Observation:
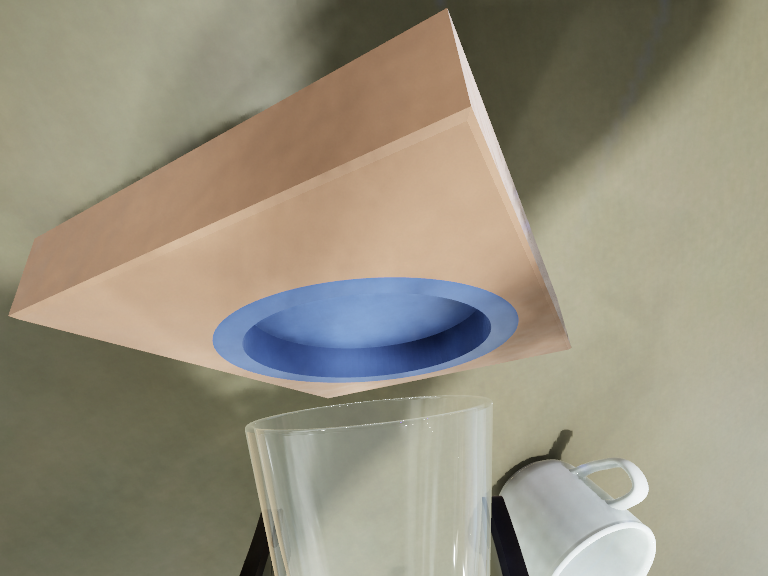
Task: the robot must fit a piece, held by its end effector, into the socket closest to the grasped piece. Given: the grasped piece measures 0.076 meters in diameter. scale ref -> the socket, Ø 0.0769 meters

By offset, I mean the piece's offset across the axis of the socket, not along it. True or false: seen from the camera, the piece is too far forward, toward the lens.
False
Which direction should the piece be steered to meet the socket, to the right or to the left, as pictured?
It should be steered to the right.
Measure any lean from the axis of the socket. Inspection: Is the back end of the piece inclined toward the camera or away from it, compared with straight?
The back end is inclined 15° away from the camera.
